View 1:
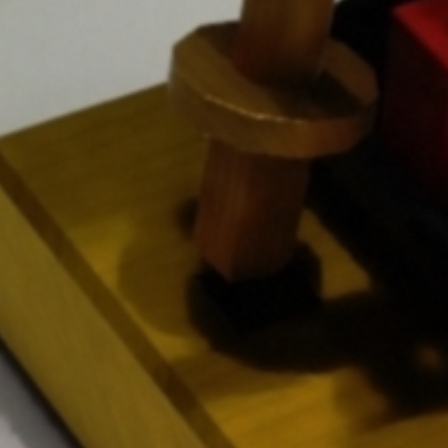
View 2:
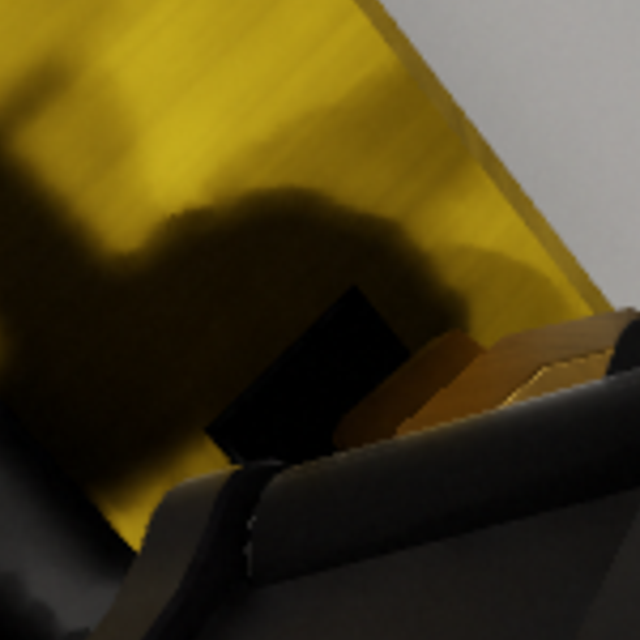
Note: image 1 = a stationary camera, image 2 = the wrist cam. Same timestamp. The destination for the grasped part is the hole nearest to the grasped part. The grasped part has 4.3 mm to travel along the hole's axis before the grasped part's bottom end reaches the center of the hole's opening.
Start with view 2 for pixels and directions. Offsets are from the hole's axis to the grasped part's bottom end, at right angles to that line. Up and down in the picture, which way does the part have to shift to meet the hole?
Down
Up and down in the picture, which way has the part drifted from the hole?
Up
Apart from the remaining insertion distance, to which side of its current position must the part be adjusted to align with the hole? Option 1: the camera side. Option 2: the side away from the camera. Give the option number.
1
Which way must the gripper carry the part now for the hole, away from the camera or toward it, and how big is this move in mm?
Toward the camera, 2.3 mm.
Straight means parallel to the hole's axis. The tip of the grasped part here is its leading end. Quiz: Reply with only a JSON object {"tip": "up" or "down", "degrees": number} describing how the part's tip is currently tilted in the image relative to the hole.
{"tip": "up", "degrees": 13}
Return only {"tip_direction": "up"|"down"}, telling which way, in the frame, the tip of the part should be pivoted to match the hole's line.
{"tip_direction": "down"}
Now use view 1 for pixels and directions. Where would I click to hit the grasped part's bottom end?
(239, 264)
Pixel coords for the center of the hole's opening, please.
(258, 290)
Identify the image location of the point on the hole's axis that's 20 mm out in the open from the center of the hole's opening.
(267, 165)
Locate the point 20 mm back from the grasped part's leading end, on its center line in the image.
(266, 120)
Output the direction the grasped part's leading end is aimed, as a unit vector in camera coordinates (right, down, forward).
[-0.18, 0.83, 0.52]
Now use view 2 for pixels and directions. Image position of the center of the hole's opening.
(344, 434)
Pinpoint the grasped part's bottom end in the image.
(421, 425)
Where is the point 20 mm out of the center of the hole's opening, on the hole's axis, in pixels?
(516, 467)
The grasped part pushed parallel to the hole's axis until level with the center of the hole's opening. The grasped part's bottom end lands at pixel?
(386, 419)
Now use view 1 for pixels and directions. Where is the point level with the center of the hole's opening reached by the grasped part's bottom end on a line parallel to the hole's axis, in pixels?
(237, 291)
